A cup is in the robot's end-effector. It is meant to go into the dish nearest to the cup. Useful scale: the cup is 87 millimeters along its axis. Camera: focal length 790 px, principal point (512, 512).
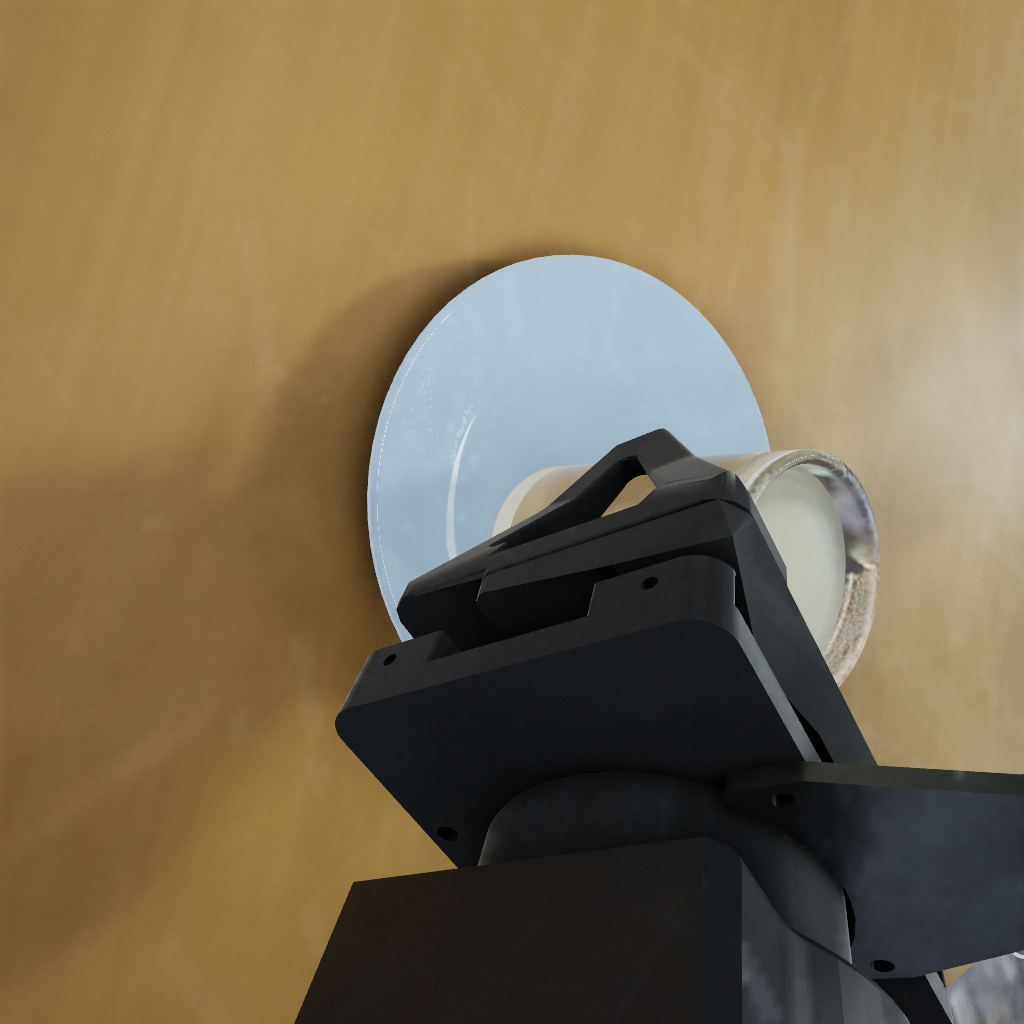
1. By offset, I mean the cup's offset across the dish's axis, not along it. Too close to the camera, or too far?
Too close.

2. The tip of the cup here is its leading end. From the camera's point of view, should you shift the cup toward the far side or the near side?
The far side

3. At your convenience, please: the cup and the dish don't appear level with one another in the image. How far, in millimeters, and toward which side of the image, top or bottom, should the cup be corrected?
Toward the top, 12.8 mm

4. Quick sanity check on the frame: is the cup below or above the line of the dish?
Below

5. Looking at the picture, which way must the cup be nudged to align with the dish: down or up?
Up

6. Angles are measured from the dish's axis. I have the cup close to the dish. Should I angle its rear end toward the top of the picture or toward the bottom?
Top

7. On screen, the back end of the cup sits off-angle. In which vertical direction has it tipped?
Down

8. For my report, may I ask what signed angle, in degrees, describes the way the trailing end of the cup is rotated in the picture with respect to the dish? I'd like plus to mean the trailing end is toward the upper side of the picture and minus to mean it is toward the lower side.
-4°

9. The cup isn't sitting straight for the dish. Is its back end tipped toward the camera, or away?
Away

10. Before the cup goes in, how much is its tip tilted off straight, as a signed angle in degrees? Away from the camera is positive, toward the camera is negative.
-5°

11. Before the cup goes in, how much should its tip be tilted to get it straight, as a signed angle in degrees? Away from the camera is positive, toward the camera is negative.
+5°
